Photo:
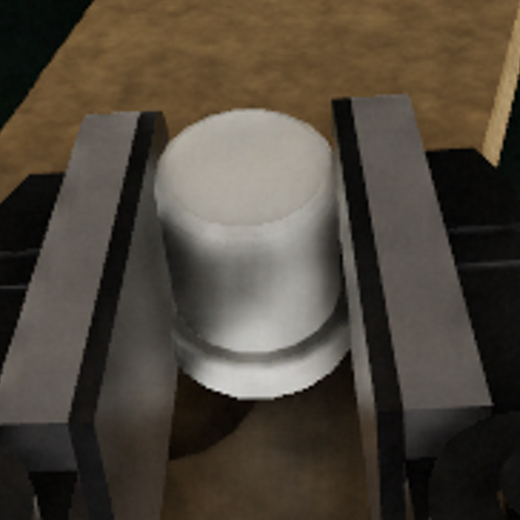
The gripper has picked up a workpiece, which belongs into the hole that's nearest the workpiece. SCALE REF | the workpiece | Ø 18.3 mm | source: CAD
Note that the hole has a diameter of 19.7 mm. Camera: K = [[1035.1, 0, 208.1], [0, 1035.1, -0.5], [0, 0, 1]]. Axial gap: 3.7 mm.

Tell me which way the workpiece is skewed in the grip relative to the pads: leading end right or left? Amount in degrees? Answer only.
Left, 1°
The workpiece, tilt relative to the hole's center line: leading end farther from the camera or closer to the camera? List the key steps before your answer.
If it were straight, the workpiece would be seen about 33° from end-on
It's seen about 38° from end-on
Its back end leans 38 - 33 = 5° farther from the camera, so its leading end points closer to the camera
So: Closer
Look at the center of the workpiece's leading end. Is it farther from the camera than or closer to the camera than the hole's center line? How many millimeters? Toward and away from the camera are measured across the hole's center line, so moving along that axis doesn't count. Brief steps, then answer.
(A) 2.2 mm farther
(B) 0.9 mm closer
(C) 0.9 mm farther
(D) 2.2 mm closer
Leading end at (259, 312), hole at (162, 357)
Gap along the axis ≈ 3.7 mm
Pushed straight in, it lands at (260, 334)
Its miss has a component of 8.1 px farther from the camera
Scale that way ≈ 9.48 px/mm
Offset = 8.1 / 9.48 = 0.9 mm
So: C
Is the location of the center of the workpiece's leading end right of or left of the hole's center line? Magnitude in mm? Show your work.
Leading end at (259, 312), hole at (162, 357)
Gap along the axis ≈ 3.7 mm
Pushed straight in, it lands at (260, 334)
Its miss has a component of 100.7 px right
Scale that way ≈ 10.57 px/mm
Offset = 100.7 / 10.57 = 9.5 mm
So: Right, 9.5 mm
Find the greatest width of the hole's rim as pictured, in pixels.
212 px
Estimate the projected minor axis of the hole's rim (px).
188 px
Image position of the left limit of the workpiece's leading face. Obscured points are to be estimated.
(160, 327)
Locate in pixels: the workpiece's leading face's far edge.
(245, 237)
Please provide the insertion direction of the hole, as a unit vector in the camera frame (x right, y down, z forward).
[0.08, 0.76, 0.64]
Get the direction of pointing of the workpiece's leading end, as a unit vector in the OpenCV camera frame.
[0.09, 0.81, 0.58]
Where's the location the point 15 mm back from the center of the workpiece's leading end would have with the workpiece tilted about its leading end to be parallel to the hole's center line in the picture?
(251, 211)
